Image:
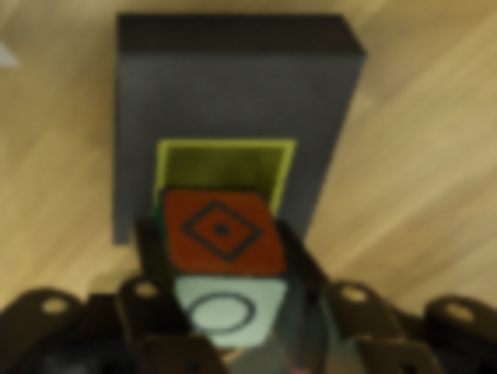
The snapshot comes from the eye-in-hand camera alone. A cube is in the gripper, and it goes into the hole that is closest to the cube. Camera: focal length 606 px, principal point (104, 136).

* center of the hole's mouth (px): (219, 188)
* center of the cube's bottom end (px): (202, 226)
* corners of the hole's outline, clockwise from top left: (167, 146), (285, 146), (264, 226), (159, 226)
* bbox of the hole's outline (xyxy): [159, 146, 285, 226]
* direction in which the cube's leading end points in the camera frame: [-0.02, -0.62, 0.78]
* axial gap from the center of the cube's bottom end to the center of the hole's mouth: 8 mm
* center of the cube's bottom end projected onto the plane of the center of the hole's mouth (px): (199, 206)
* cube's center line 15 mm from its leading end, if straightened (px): (209, 269)
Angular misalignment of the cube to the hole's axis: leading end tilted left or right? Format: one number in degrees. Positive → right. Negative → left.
-1
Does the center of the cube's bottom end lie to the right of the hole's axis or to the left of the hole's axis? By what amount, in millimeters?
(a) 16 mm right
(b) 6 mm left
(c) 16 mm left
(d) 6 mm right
b
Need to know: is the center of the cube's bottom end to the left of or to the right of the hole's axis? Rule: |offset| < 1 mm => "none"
left
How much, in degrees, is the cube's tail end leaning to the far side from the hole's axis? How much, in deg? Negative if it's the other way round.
-1
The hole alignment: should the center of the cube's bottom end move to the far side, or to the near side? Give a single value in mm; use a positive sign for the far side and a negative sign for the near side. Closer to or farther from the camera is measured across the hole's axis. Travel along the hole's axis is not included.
-6
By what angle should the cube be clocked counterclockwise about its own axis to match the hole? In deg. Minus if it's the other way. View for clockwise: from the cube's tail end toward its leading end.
4
